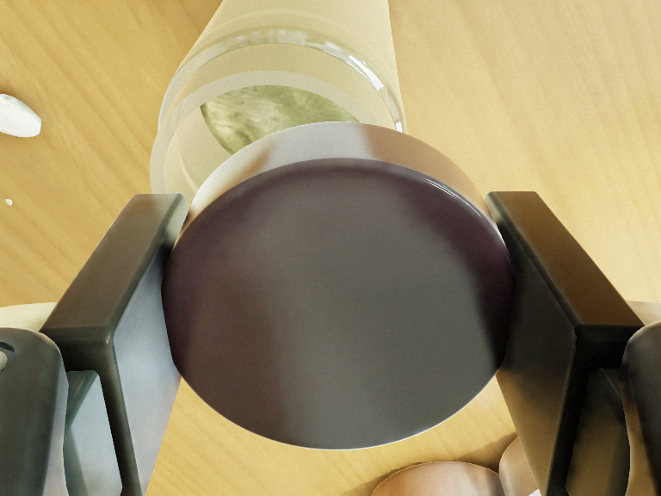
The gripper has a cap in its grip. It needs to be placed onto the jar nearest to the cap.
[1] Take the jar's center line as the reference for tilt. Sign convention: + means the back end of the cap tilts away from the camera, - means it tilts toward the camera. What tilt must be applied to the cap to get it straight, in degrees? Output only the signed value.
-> +7

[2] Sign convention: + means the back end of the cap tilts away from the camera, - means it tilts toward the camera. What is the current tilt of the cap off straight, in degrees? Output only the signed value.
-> -7

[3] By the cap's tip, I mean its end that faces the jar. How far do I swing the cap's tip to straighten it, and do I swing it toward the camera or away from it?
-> 7°, toward the camera

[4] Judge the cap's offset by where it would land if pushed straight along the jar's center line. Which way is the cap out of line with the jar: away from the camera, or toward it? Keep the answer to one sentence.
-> It is out of line away from the camera.

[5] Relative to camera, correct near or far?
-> Near

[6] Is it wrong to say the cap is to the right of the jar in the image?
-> No
